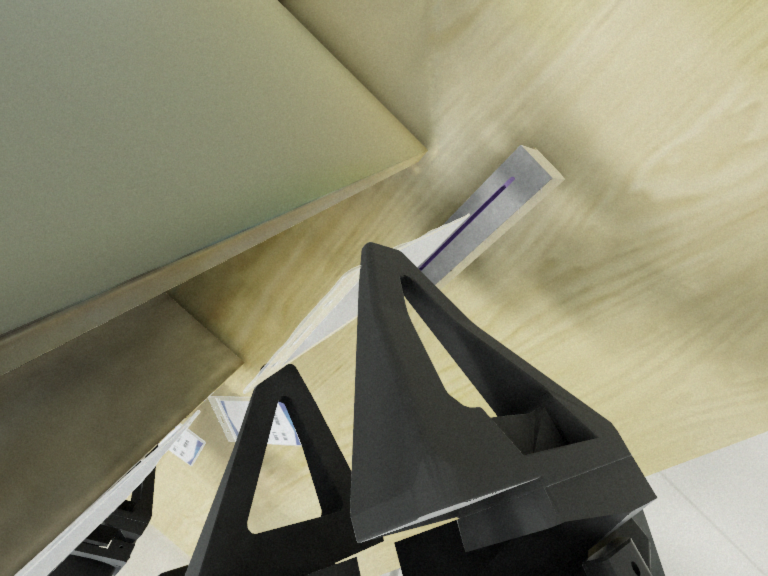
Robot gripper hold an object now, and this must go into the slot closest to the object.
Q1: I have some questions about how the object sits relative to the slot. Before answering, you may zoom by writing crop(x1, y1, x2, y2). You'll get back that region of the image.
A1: crop(170, 126, 620, 576)
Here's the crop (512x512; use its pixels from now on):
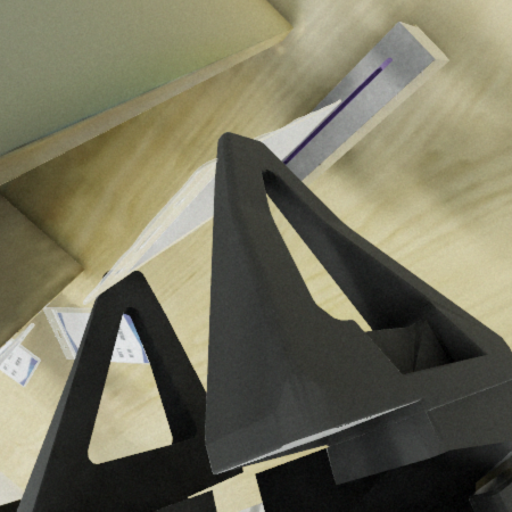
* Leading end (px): [291, 150]
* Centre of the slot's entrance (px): [328, 120]
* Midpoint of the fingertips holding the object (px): [172, 214]
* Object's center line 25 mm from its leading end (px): [270, 163]
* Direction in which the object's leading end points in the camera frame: [0.48, -0.30, 0.83]
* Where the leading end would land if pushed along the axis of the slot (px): [312, 143]
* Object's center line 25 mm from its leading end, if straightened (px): [266, 158]
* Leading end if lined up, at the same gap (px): [307, 125]
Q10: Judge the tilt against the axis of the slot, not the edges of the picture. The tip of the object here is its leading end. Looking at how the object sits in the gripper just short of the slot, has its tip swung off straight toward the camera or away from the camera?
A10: Its tip has swung 3° away from the camera.
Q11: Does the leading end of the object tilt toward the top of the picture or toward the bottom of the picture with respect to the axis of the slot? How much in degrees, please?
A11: 6° up
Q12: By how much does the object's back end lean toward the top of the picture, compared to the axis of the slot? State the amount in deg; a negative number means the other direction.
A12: -6
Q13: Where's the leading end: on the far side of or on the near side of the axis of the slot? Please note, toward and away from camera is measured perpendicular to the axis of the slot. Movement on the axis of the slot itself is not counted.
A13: Far side
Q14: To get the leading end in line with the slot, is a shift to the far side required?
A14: No
